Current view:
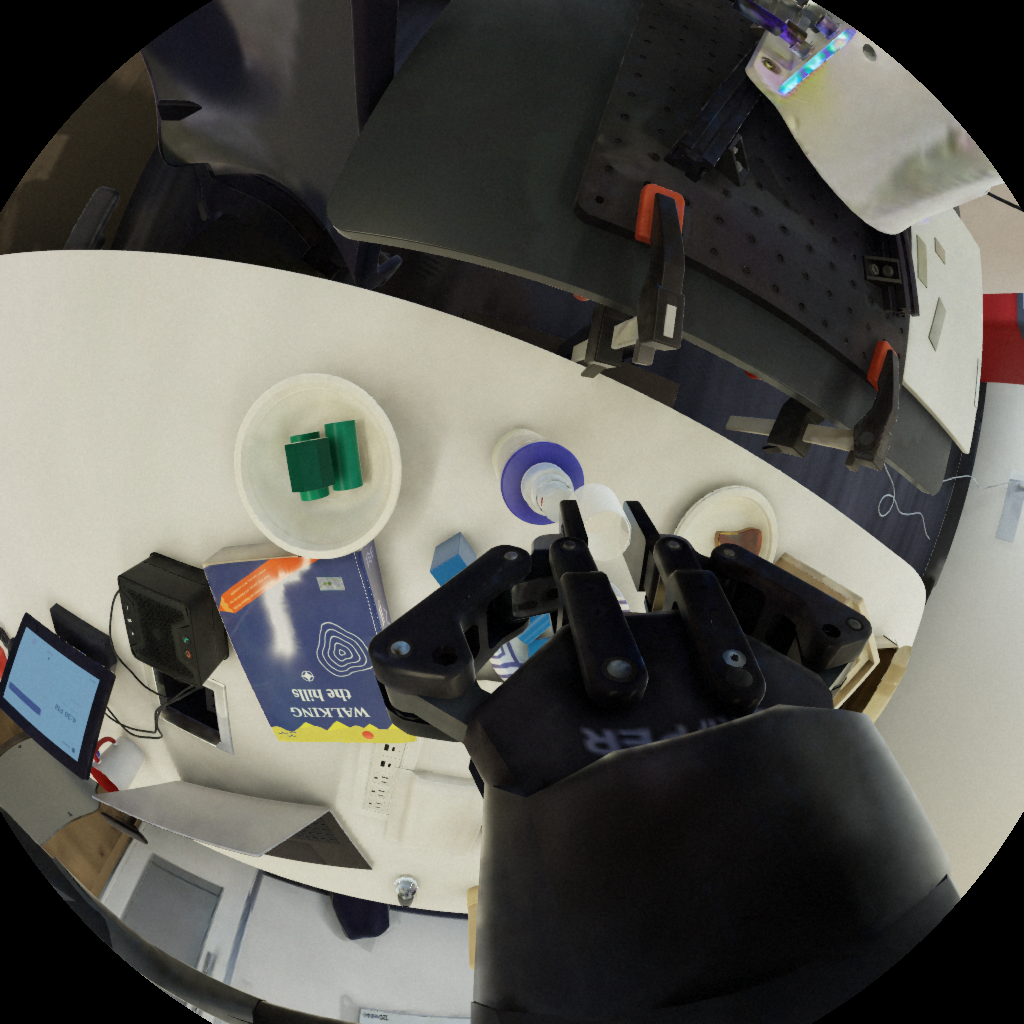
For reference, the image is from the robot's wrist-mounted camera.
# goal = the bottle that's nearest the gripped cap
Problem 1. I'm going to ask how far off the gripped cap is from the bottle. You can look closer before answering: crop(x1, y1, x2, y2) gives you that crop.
crop(530, 430, 680, 580)
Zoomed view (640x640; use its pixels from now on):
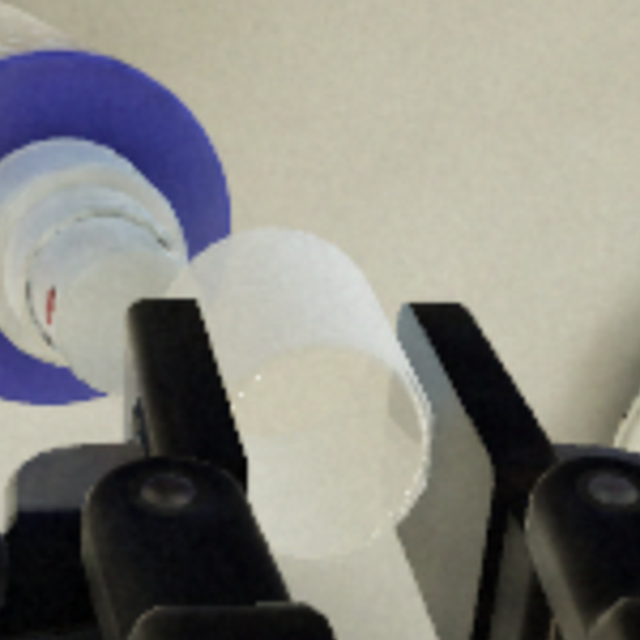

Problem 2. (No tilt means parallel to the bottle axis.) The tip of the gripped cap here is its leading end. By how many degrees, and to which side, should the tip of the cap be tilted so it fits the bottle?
6° to the left

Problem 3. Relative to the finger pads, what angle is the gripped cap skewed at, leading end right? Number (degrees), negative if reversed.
0

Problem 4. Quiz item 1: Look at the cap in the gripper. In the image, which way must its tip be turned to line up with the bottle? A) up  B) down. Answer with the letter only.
B

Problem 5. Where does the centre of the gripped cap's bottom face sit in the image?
(268, 338)

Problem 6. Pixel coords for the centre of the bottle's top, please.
(132, 323)

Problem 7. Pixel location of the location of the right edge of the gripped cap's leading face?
(378, 340)

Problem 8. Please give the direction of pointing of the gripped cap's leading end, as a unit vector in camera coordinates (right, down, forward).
[0.03, -0.34, 0.94]

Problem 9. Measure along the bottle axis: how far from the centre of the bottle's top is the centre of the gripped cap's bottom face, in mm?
10.5 mm

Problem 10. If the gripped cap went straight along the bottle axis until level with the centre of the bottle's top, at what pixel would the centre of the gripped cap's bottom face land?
(242, 314)
